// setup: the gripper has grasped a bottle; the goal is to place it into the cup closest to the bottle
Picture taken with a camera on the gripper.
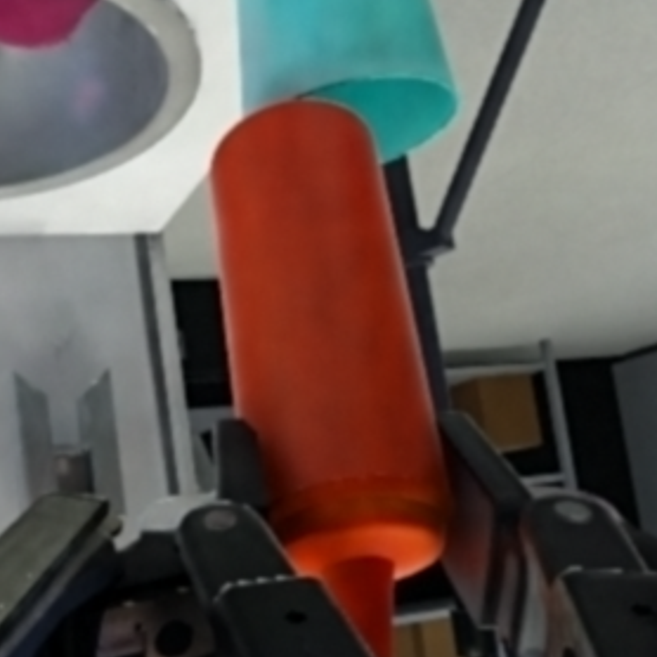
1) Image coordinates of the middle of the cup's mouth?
(348, 131)
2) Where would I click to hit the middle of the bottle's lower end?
(291, 162)
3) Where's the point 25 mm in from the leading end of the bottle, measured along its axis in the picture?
(305, 252)
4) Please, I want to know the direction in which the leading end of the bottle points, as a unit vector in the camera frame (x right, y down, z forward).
[-0.04, -0.88, 0.48]
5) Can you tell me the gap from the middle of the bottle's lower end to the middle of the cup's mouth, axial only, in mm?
9.6
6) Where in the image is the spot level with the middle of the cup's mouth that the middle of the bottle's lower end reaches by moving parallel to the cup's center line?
(284, 120)
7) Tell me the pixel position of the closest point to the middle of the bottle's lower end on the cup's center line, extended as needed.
(355, 171)
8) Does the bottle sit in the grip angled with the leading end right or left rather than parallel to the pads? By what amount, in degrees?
2.1° left
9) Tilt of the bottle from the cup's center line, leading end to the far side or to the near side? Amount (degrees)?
22.6° to the far side
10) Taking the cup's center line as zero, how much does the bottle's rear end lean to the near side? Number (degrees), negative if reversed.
+22.6
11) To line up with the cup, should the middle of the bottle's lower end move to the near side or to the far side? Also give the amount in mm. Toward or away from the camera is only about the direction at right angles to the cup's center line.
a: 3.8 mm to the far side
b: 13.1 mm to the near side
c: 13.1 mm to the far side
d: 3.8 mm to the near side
c
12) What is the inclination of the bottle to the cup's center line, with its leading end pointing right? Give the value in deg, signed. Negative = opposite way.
-1.1
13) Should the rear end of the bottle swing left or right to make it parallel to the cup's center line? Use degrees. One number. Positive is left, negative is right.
+1.1
